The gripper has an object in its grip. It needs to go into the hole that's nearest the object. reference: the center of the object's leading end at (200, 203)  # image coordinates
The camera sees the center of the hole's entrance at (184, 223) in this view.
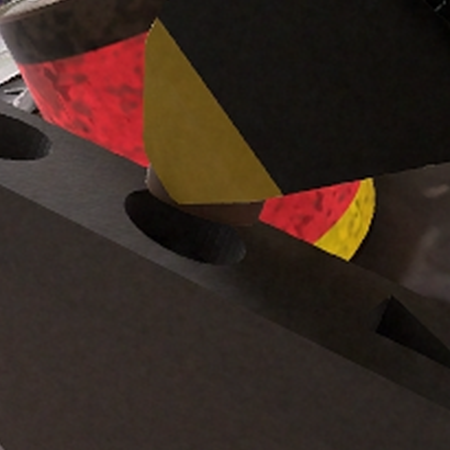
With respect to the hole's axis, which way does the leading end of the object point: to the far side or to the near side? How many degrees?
9° to the near side
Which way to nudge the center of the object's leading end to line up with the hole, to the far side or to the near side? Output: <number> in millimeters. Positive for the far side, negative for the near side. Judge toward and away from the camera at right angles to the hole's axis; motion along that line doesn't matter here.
+0.4
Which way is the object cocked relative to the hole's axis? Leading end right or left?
right
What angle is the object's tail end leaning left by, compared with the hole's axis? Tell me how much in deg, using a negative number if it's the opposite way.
+5
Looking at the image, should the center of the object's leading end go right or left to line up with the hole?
left
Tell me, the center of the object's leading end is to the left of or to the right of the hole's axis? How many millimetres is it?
1.8 mm right
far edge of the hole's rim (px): (193, 201)
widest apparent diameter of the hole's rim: 132 px
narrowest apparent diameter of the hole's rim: 55 px
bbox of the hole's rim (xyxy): [124, 189, 244, 265]
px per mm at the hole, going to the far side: 1.7
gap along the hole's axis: 6.5 mm
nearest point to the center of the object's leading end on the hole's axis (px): (193, 199)
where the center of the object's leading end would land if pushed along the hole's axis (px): (190, 226)
